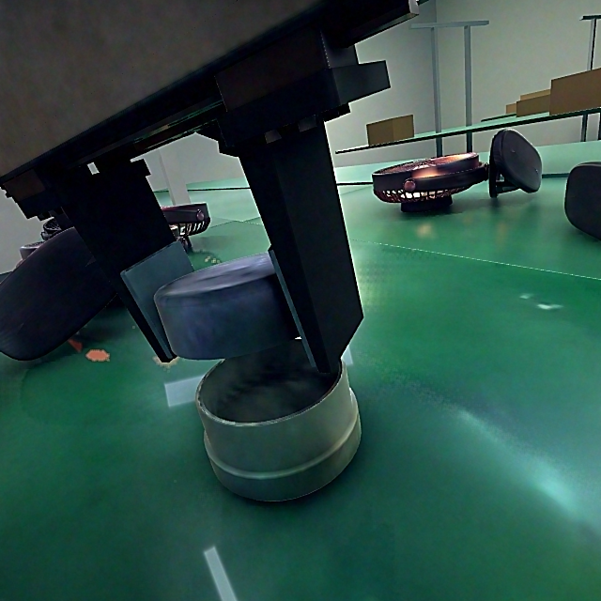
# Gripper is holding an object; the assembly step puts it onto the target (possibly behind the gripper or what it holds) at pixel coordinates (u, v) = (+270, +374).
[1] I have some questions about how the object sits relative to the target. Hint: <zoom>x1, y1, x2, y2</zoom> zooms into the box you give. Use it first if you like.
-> <zoom>150, 220, 440, 510</zoom>
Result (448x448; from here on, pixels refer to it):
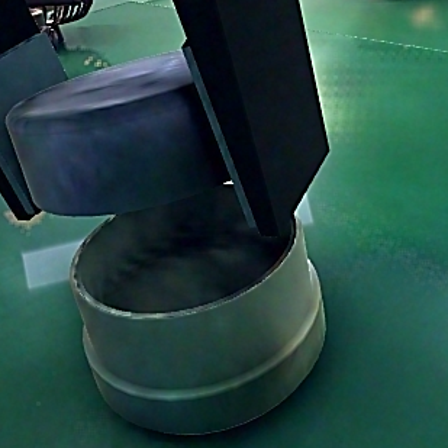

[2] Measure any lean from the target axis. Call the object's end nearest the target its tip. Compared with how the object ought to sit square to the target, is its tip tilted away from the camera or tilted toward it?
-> Toward it

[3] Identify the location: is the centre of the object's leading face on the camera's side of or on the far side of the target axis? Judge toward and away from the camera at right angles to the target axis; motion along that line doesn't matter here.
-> far side

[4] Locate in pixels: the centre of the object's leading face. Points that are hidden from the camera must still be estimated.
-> [162, 155]

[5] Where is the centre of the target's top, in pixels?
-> [185, 239]

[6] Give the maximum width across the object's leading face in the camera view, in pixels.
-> 265 px

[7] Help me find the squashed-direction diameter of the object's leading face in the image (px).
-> 78 px

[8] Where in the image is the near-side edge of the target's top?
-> [205, 314]

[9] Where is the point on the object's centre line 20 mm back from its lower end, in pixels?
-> [140, 76]

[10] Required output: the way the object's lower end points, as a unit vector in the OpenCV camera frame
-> [0.22, 0.94, 0.27]

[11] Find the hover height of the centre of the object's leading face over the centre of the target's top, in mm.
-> 21.9 mm

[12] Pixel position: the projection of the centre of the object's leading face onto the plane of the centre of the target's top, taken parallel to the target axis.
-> [182, 231]

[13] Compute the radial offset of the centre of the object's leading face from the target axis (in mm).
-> 4.1 mm
